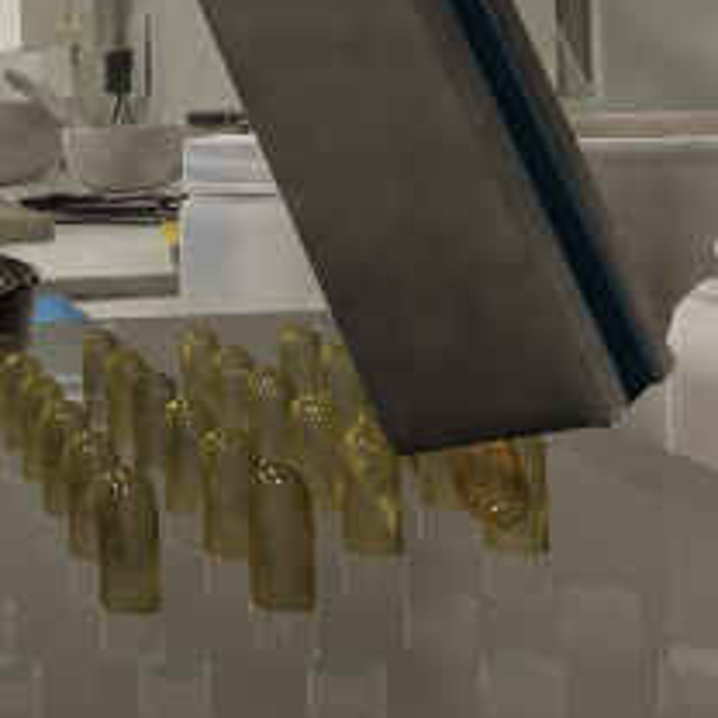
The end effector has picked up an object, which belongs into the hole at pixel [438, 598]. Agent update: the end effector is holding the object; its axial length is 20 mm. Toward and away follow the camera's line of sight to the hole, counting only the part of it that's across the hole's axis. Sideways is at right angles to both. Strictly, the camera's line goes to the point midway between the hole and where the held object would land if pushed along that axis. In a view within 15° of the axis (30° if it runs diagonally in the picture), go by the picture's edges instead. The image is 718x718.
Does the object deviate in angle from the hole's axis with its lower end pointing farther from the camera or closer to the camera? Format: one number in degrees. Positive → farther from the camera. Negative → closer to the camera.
-4
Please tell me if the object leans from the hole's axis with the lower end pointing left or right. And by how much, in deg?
Right, 14°
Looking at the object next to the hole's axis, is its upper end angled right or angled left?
Left
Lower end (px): [504, 527]
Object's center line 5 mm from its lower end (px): [488, 477]
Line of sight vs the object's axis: 77°
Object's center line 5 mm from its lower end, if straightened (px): [503, 478]
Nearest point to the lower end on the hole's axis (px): [436, 518]
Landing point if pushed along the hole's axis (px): [507, 610]
